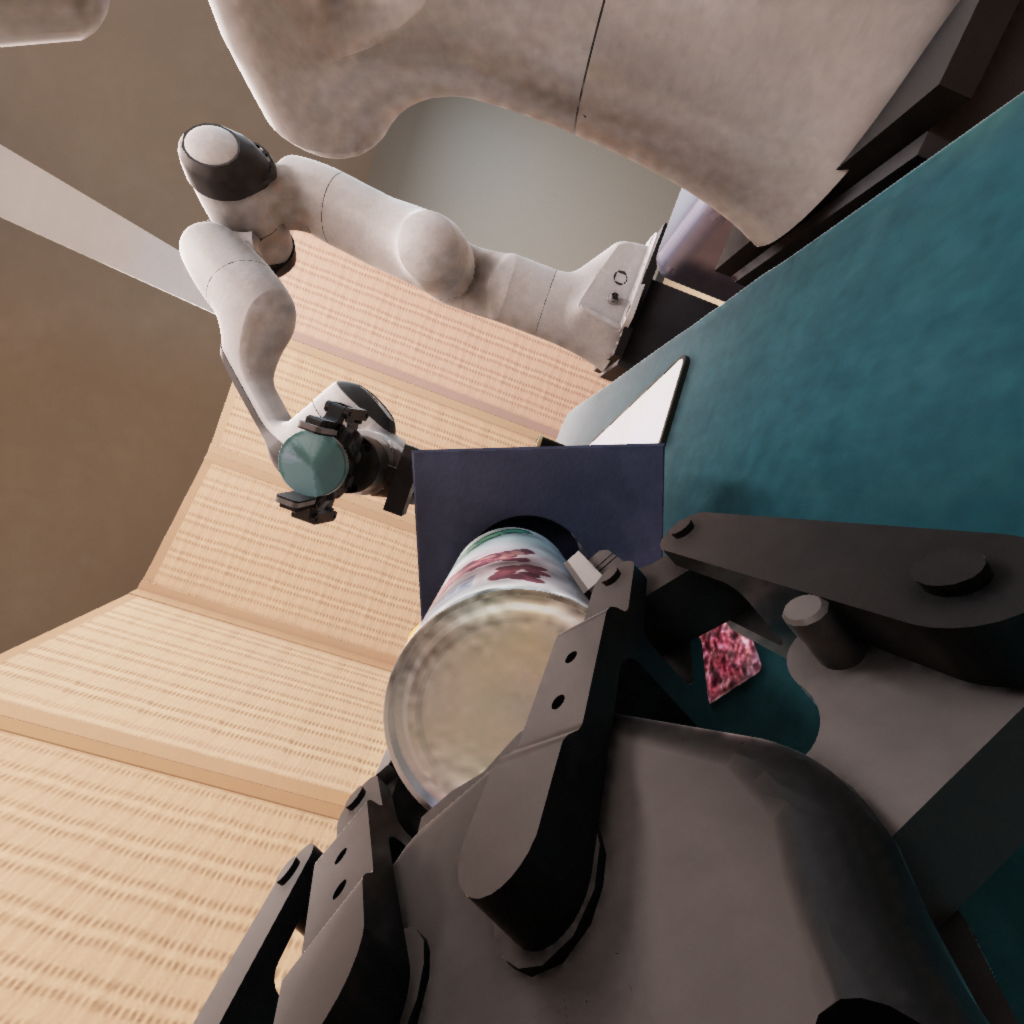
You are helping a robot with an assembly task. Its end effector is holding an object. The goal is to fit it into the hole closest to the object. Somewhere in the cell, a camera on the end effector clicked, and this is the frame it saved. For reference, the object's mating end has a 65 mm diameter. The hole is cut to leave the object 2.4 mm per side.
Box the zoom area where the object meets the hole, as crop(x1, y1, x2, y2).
crop(310, 450, 710, 850)
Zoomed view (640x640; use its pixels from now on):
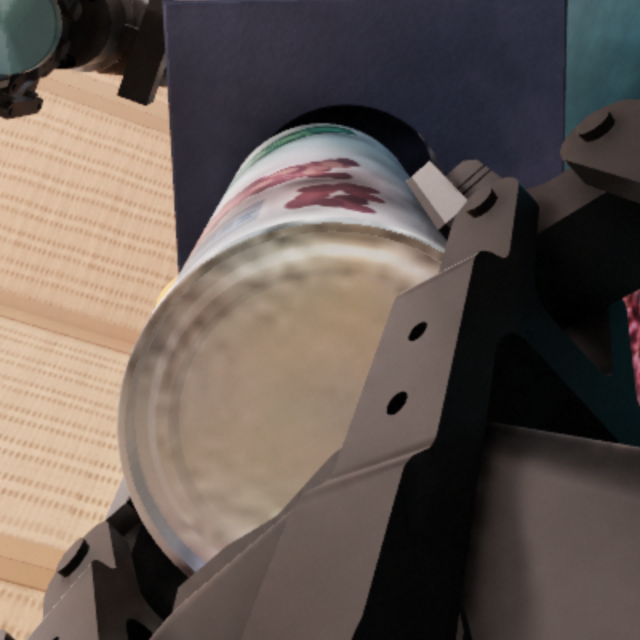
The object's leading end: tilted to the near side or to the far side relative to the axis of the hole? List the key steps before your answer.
If it were straight, the object would be seen about 18° from end-on
It's seen about 16° from end-on
Its rear end leans 18 - 16 = 2° to the near side, so its leading end points to the far side
So: Far side
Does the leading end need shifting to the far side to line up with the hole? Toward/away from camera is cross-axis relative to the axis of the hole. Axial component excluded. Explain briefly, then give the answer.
Leading end at (321, 219), hole at (346, 206)
Gap along the axis ≈ 2.2 mm
Pushed straight in, it lands at (321, 217)
Its miss has a component of 7.9 px to the far side
Scale that way ≈ 2.86 px/mm
Offset = 7.9 / 2.86 = 2.8 mm
So: No
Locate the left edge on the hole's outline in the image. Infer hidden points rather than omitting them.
(243, 217)
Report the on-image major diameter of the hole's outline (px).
205 px
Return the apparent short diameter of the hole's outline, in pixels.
198 px
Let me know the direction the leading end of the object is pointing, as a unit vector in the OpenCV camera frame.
[-0.01, -0.09, 1.00]
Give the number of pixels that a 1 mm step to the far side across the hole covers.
2.9
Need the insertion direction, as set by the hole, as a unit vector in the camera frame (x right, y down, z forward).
[-0.02, -0.12, 0.99]
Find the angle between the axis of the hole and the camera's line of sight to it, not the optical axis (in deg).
17 degrees
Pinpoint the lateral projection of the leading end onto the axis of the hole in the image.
(346, 208)
